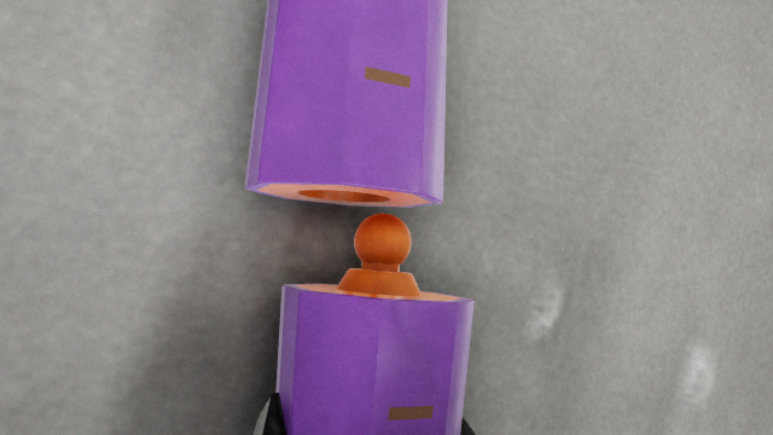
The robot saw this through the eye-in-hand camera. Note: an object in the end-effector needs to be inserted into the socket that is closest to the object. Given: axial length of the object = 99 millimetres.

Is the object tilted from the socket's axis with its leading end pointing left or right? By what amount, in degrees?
Right, 1 deg
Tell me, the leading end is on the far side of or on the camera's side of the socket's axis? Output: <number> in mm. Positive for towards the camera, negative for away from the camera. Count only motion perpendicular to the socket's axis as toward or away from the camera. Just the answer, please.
-4.1
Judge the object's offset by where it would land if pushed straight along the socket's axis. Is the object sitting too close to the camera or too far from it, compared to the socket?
Too far
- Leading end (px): [385, 213]
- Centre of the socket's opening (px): [344, 195]
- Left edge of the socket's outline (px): [299, 192]
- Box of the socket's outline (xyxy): [299, 189, 388, 201]
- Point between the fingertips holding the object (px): [350, 403]
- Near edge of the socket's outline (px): [343, 191]
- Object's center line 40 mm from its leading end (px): [368, 426]
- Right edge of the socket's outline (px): [389, 199]
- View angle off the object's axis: 85 deg
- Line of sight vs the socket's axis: 85 deg
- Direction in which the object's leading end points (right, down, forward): [0.08, -0.99, 0.08]
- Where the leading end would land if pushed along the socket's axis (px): [385, 201]
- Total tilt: 1 deg
